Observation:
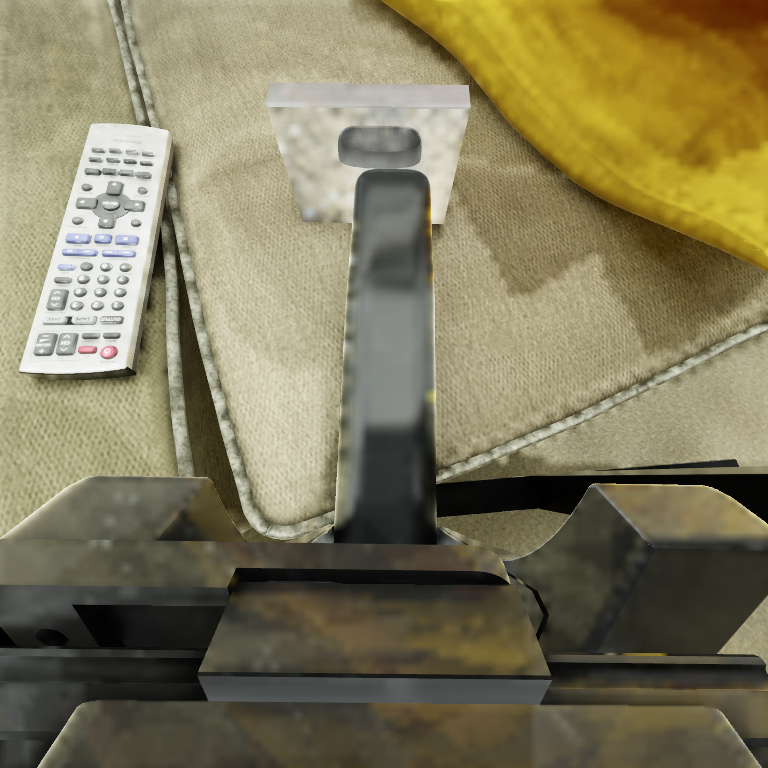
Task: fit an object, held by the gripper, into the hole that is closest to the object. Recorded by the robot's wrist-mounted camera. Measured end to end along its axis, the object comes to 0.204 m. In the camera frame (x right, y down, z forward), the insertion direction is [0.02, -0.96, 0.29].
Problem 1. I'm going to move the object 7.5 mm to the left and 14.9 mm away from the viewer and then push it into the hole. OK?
Not yet. That move goes the wrong way. Tilt the object's back end 8° toward the viewer, pivoting on its leading end. Move the object 7.5 mm to the left and 14.9 mm toward the viewer. Then push it straight in.
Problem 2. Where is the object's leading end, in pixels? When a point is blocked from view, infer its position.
(393, 179)
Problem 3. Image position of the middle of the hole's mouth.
(379, 148)
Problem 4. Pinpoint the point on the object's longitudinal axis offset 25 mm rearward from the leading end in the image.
(392, 219)
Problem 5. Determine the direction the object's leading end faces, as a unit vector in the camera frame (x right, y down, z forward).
[0.02, -0.99, 0.15]
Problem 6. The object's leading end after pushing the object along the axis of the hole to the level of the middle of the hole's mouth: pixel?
(393, 175)
